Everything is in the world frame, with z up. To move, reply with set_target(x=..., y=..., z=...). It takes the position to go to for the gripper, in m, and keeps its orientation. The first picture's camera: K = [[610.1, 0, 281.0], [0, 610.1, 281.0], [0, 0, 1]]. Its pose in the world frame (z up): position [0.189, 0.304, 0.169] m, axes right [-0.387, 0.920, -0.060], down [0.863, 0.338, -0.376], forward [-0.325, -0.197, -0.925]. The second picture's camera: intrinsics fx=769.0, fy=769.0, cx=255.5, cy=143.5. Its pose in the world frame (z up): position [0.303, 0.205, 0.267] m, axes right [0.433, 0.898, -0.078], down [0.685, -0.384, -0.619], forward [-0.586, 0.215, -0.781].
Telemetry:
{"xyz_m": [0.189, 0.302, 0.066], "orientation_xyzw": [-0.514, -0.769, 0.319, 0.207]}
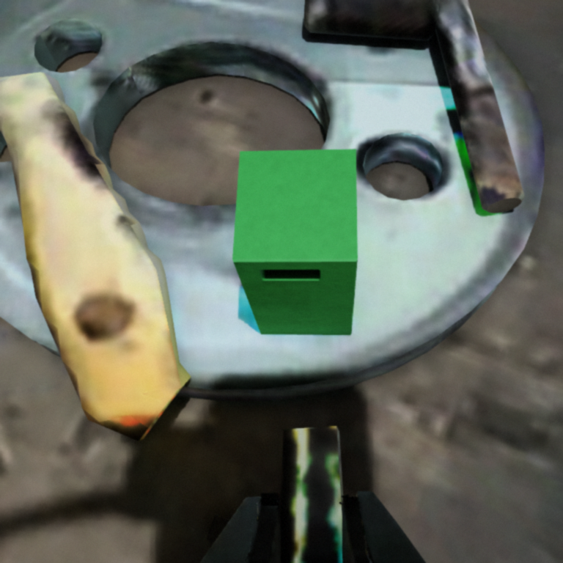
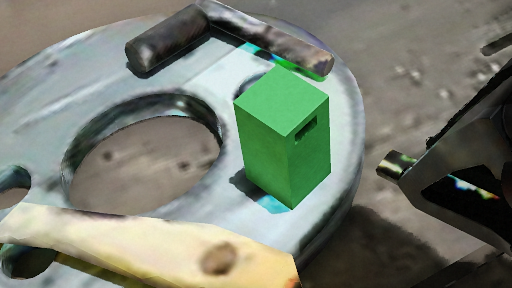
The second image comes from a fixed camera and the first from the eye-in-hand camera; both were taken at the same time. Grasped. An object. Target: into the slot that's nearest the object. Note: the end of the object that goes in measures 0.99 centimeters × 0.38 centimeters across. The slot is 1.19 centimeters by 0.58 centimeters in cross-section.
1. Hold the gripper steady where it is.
set_target(x=0.189, y=0.302, z=0.066)
